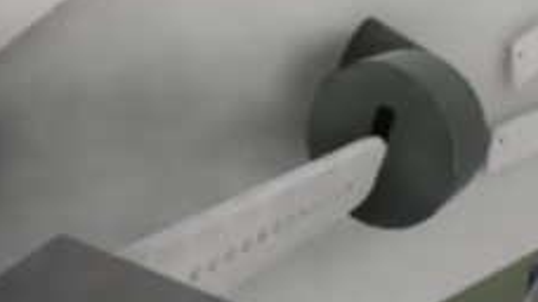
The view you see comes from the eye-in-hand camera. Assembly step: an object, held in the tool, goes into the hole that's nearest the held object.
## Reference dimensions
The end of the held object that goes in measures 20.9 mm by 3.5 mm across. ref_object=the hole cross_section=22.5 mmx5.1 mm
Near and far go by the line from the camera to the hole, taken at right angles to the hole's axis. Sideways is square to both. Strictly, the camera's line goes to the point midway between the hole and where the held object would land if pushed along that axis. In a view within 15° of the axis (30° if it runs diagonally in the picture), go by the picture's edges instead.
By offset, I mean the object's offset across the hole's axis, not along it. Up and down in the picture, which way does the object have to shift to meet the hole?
Up
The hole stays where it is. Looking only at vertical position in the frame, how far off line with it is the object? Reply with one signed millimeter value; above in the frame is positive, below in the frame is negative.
-4.2 mm
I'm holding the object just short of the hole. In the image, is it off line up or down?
down
